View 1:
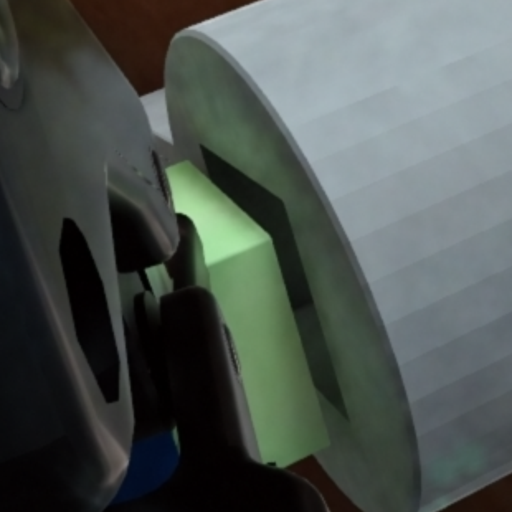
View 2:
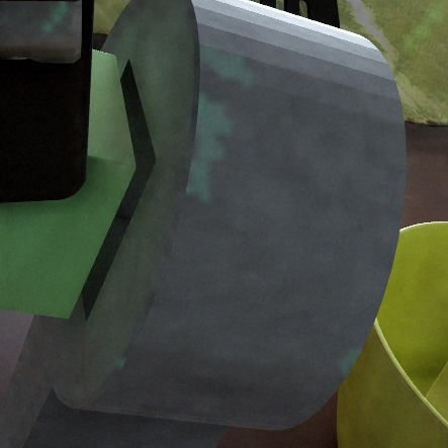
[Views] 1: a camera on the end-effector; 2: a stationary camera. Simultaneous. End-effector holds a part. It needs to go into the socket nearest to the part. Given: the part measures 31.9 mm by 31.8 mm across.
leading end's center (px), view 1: [254, 292]
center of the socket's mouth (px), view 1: [268, 271]
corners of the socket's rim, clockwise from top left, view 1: [198, 142], [283, 200], [350, 424], [256, 326]
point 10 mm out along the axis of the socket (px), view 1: [204, 299]
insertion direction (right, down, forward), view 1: [0.91, -0.35, 0.22]
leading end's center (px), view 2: [92, 183]
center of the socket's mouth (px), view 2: [108, 185]
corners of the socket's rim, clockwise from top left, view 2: [129, 57], [156, 160], [86, 323], [68, 206]
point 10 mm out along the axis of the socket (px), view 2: [48, 173]
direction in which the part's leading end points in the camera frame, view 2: [0.85, 0.21, 0.48]
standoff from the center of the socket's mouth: 3.1 mm
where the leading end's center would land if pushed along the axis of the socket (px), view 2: [110, 187]
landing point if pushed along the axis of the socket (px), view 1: [273, 283]

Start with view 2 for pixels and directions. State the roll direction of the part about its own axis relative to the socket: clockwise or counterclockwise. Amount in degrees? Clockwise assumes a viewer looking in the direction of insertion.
clockwise, 4°

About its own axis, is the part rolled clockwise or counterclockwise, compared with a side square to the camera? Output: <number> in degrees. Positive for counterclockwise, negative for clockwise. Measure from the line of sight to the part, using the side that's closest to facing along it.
-36

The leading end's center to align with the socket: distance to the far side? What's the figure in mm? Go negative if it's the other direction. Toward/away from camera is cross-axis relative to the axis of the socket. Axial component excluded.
+1.8

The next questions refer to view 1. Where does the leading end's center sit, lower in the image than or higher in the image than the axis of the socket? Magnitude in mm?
lower, 1.8 mm

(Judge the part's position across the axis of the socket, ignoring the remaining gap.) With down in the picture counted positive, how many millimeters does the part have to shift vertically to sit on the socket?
-1.8 mm
